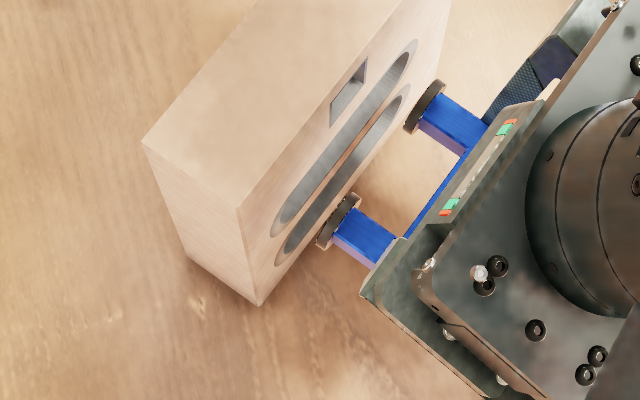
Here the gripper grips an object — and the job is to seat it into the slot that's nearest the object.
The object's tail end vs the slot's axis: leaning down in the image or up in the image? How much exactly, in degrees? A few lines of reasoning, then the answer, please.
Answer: Leading end at (377, 159)
20 mm back along its center line: (424, 192)
If it were straight, that would be at (425, 192)
The difference has a component of 1.0 px down in the image
At about 2.91 px/mm, that's 1.0 / 2.91 = 0.3 mm
Its tail end leans asin(0.3 / 20) = 1° that way, so its leading end points up in the image
Final answer: 1 degree down
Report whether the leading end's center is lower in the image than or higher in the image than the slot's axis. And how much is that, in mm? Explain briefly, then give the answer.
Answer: Leading end at (377, 159), slot at (345, 137)
Gap along the axis ≈ 13.7 mm
Pushed straight in, it lands at (345, 138)
Its miss has a component of 1.2 px down in the image
Scale that way ≈ 2.87 px/mm
Offset = 1.2 / 2.87 = 0.4 mm
Final answer: 0.4 mm lower
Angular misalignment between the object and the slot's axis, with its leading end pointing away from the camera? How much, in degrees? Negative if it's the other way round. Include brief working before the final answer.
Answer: If it were straight, the object would be seen about 80° from end-on
It's seen about 84° from end-on
Its tail end leans 84 - 80 = 4° away from the camera, so its leading end points toward the camera
Final answer: -4
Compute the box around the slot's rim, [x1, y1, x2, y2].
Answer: [279, 51, 409, 223]
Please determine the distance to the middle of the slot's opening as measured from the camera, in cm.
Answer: 40.4 cm
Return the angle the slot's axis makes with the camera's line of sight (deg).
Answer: 78
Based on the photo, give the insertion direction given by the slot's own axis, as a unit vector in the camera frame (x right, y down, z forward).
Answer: [-0.81, -0.56, 0.19]
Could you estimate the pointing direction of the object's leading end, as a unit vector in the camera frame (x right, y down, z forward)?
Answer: [-0.81, -0.57, 0.13]
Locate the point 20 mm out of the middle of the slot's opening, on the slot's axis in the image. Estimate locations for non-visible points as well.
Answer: (392, 168)
